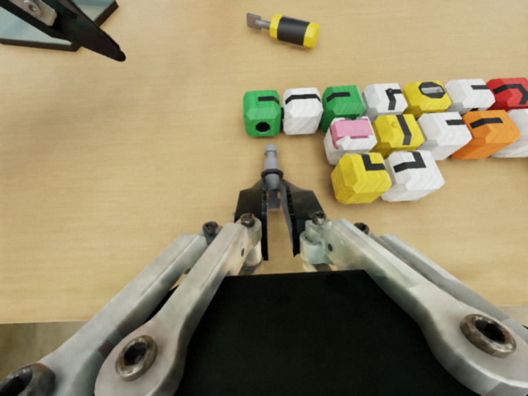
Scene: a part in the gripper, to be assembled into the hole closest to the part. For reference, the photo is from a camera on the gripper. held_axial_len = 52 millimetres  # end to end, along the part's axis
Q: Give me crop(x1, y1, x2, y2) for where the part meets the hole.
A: crop(210, 80, 310, 180)
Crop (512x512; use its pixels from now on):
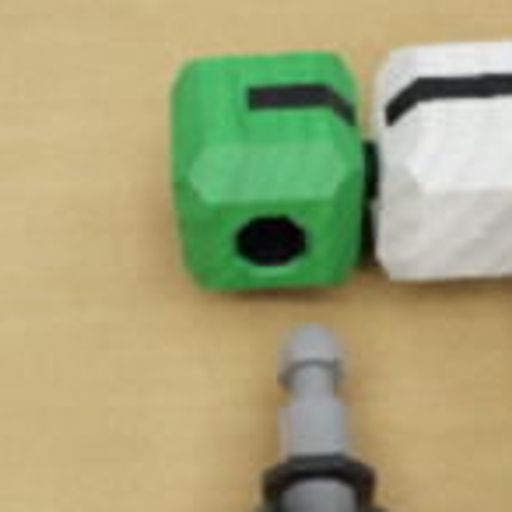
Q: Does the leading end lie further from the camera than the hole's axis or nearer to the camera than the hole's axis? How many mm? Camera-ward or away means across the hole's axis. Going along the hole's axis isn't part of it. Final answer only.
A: 3 mm further
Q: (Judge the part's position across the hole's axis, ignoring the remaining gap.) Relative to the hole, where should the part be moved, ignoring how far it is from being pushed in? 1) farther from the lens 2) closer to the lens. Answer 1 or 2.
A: 2
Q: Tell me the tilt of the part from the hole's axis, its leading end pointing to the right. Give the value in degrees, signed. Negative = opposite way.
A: 0
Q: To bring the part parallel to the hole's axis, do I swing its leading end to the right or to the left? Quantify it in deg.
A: 0°
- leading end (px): x=309, y=339
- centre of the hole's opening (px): x=270, y=244
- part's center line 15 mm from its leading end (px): x=314, y=423
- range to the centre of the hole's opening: 15.7 cm
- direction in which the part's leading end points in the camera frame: [-0.03, -0.93, 0.38]
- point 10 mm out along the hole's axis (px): x=273, y=297
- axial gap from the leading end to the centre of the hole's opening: 16 mm
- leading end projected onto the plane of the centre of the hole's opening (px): x=304, y=255
